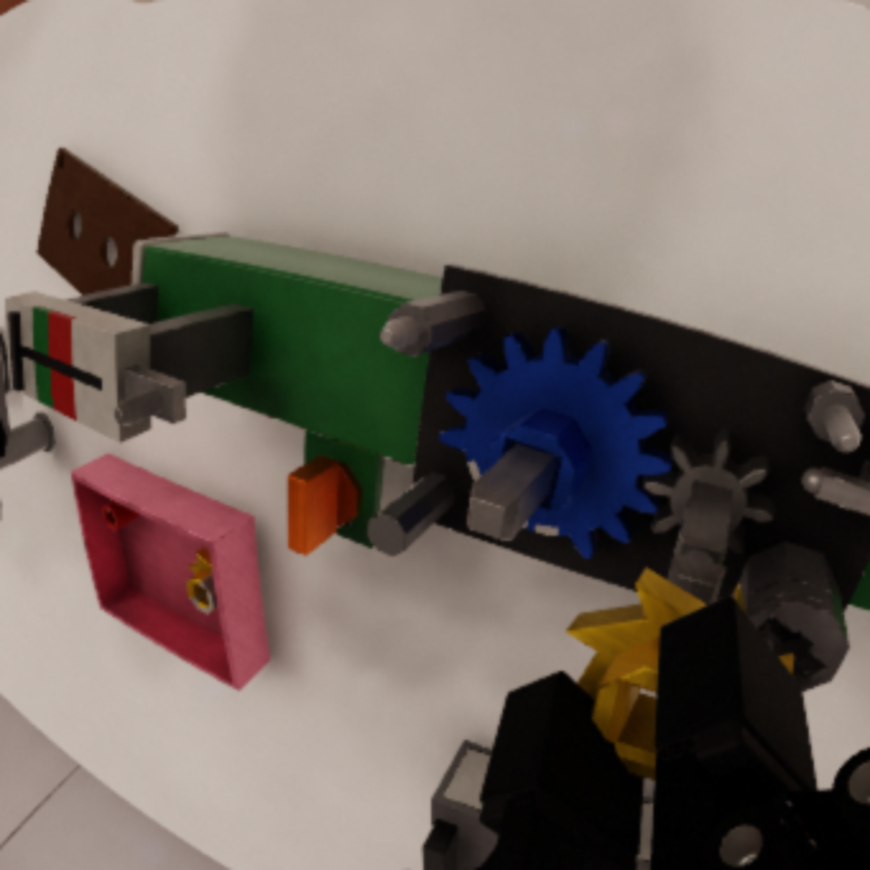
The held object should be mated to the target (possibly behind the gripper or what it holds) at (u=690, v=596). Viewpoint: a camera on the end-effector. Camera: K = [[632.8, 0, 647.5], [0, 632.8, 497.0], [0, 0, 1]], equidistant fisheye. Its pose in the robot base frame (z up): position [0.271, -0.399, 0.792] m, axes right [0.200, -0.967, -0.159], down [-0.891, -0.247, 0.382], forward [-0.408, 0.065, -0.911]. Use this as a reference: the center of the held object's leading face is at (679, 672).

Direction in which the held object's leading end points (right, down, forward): [0.23, -0.25, 0.94]
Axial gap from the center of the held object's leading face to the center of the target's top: 10 mm
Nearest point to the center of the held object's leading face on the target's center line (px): (682, 637)
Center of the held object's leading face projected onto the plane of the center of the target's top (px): (687, 629)
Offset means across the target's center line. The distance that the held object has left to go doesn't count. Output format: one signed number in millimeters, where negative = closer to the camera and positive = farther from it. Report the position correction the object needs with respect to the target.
-6
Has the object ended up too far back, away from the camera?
Yes
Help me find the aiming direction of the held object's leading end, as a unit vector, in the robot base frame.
[-0.11, -0.10, -0.99]
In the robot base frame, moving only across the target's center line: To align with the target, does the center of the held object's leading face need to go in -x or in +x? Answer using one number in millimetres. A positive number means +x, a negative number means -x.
6
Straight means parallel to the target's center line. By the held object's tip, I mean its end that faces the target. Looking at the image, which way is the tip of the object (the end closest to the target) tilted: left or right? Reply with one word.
right
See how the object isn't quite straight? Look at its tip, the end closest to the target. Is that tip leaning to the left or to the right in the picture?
Right
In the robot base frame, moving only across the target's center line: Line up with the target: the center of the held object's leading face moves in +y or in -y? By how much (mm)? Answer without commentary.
+y, 1 mm
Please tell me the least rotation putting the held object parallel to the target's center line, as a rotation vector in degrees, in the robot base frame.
[6, -6, 0]
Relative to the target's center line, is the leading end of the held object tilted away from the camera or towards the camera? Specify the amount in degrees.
Away, 6.9°
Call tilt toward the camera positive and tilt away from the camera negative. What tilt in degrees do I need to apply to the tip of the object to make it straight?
+6.9°
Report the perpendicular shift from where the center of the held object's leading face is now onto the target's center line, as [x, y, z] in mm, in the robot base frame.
[5.8, 0.9, 0.0]
